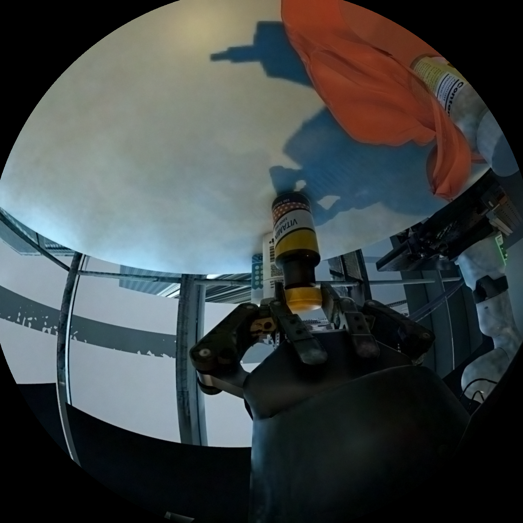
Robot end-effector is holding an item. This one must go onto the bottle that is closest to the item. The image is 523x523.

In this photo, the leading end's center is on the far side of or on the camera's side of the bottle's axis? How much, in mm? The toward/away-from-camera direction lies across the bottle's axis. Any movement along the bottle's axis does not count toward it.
Hard to tell from this view: probably between 20.0 mm to the camera's side and 4.0 mm to the camera's side. A closer look or another angle would help.
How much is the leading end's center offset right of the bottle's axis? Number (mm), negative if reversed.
-0.5
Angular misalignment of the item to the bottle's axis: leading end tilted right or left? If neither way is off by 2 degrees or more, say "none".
none
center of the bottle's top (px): [300, 287]
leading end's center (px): [300, 292]
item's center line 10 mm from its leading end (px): [300, 303]
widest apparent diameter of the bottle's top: 32 px
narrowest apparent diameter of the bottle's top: 9 px
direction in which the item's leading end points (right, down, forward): [-0.02, -0.92, 0.40]
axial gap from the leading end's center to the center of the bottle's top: 7.2 mm
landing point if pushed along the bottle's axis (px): [299, 285]
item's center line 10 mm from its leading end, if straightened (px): [300, 303]
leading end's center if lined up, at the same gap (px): [300, 294]
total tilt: 0 degrees
